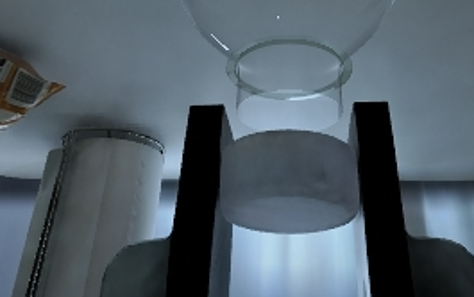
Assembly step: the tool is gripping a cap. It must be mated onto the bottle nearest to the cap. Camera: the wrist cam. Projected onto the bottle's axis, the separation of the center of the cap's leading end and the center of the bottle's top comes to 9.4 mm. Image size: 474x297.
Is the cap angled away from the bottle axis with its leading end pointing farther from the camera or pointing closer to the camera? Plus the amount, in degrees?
4° farther
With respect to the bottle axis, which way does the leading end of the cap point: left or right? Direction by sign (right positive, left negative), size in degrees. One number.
0
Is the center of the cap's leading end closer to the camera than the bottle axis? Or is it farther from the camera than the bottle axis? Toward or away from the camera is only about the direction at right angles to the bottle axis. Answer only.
Farther
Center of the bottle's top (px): (289, 114)
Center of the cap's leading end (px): (288, 160)
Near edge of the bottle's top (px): (289, 89)
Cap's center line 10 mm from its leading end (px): (288, 208)
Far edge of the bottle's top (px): (289, 134)
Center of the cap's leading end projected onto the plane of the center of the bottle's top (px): (288, 117)
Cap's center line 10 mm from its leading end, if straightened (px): (288, 209)
